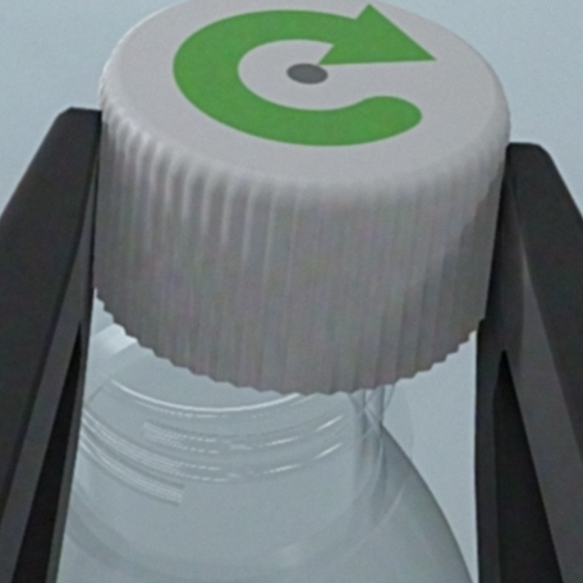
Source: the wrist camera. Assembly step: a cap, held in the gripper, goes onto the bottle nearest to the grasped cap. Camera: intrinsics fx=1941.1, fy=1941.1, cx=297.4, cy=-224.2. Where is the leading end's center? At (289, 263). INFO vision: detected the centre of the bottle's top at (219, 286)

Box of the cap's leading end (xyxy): [86, 154, 489, 396]
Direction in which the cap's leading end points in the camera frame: [-0.08, 0.93, 0.35]
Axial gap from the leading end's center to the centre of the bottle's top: 4.9 mm
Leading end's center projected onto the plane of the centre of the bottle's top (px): (288, 309)
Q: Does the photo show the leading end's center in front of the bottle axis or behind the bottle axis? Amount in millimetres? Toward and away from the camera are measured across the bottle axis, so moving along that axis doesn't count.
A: In front, 2.5 mm
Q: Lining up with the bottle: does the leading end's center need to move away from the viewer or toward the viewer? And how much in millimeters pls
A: Away, 2.5 mm
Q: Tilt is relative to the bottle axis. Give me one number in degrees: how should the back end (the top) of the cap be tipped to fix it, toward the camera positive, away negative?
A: +9.1°
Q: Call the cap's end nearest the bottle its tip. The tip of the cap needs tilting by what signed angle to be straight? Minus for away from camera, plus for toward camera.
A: -9.1°
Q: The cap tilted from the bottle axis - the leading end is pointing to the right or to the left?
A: Left
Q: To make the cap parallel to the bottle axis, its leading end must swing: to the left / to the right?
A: Right
